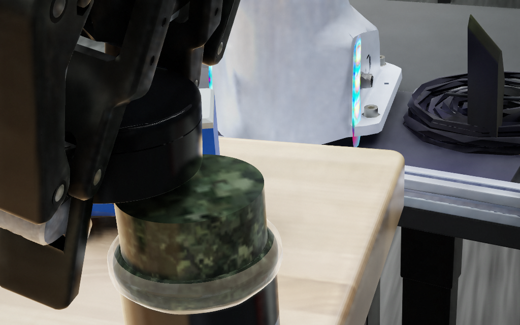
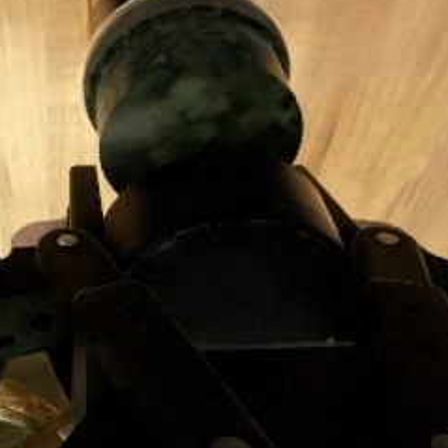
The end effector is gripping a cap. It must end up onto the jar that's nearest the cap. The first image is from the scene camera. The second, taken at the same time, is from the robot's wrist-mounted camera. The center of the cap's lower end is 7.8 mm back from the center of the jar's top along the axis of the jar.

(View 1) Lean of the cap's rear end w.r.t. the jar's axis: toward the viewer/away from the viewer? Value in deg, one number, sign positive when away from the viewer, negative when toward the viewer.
-1
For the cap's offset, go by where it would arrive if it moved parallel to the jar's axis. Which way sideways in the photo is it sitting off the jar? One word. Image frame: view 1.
left
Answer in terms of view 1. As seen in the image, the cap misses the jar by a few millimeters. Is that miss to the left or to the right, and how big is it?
To the left, 20.0 mm
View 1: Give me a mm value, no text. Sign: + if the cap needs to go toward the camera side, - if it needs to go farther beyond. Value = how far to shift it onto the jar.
5.9
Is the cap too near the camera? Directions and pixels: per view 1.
No
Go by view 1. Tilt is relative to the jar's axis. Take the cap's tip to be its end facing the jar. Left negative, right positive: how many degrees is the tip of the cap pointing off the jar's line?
-4°
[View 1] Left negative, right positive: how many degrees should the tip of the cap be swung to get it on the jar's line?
4°
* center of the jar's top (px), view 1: [188, 186]
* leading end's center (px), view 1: [110, 160]
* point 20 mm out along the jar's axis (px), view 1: [181, 118]
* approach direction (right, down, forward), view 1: [0.06, 0.90, 0.43]
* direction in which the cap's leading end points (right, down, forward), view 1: [-0.02, 0.90, 0.44]
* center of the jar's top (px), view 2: [199, 148]
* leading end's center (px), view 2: [210, 243]
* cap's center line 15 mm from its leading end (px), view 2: [222, 295]
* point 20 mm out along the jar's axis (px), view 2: [217, 218]
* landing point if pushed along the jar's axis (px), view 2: [204, 218]
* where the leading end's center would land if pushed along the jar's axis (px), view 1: [114, 186]
